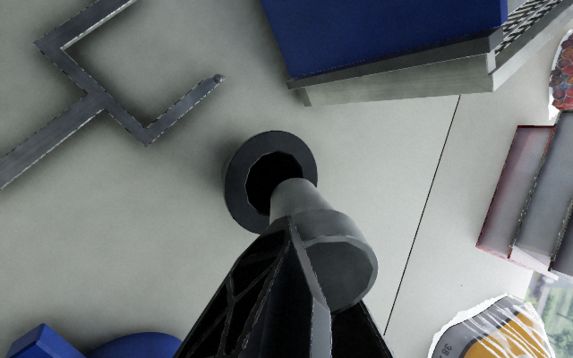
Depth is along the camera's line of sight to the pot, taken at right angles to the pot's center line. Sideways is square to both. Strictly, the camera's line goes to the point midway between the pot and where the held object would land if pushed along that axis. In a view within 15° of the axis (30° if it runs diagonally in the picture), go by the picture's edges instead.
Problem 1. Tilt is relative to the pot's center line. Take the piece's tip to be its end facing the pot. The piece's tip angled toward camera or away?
away

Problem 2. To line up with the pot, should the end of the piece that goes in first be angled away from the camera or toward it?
toward

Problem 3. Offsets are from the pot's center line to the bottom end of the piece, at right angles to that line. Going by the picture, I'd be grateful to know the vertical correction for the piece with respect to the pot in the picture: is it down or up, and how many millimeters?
Up, 2.8 mm

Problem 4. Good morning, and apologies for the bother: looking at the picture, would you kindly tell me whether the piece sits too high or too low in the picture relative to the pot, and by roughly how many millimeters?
Too low, by 2.8 mm

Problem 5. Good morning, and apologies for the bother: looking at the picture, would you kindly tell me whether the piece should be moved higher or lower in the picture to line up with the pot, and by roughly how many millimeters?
Higher, by 2.8 mm

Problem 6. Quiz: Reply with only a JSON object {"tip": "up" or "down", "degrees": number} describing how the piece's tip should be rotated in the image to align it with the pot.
{"tip": "down", "degrees": 24}
